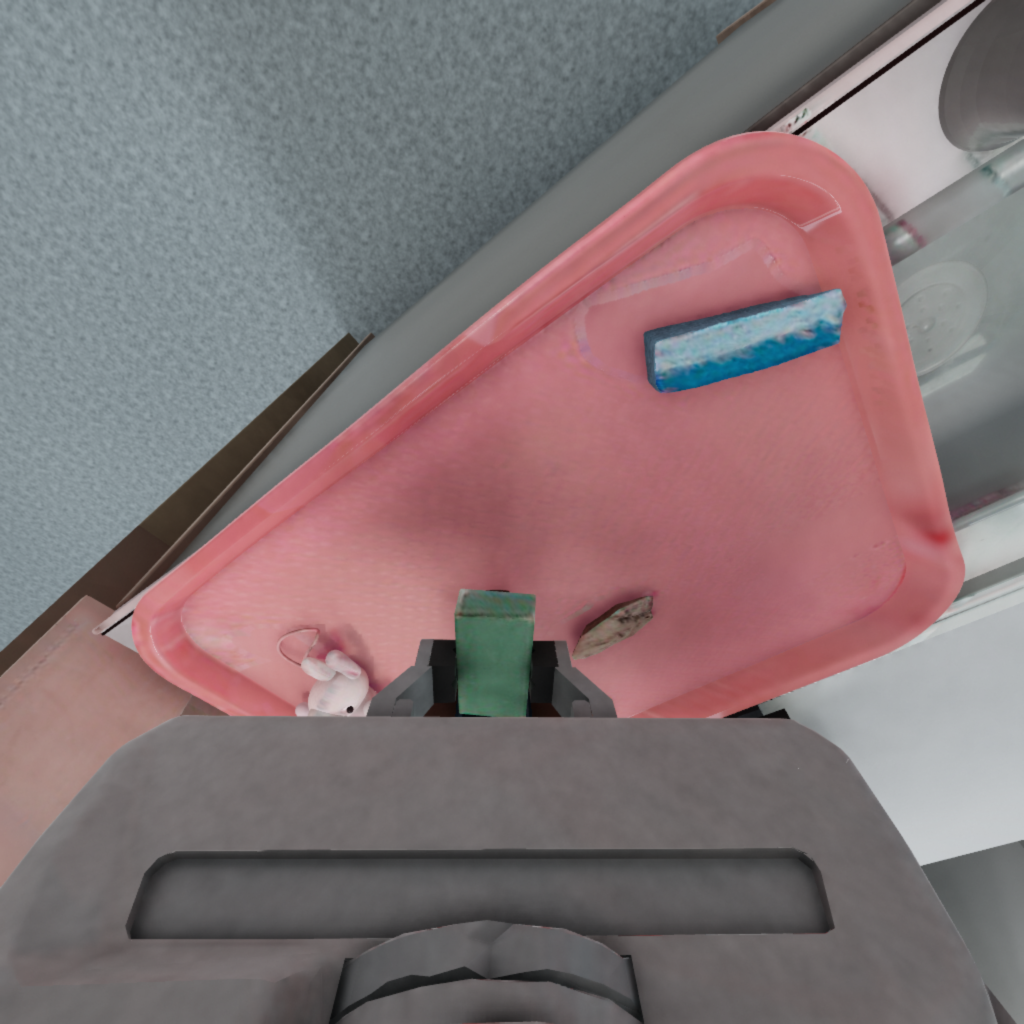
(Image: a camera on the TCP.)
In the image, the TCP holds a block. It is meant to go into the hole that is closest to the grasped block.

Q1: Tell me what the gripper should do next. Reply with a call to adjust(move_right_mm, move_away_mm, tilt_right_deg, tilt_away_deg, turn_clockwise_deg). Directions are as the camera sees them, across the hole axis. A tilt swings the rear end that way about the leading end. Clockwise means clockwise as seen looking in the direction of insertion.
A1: adjust(0.1, 0.1, -1, 1, -5)

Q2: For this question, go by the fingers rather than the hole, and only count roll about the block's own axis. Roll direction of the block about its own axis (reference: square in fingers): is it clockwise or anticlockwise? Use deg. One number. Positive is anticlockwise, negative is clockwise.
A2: -5

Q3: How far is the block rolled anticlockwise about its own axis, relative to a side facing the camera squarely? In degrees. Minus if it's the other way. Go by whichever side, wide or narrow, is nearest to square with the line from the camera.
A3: -5

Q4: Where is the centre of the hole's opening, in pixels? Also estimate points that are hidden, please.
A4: x=493, y=707

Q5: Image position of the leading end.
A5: x=493, y=703

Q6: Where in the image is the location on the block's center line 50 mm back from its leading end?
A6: x=495, y=625

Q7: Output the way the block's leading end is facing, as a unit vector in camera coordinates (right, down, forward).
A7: [-0.04, 0.82, 0.57]

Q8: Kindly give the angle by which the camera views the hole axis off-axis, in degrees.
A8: 34°

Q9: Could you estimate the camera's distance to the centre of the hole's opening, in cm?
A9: 22.5 cm

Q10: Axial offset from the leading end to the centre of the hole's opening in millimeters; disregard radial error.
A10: 3 mm

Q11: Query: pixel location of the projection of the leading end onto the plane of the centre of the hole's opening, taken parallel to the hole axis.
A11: x=493, y=707

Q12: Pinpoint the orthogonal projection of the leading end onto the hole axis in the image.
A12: x=493, y=703
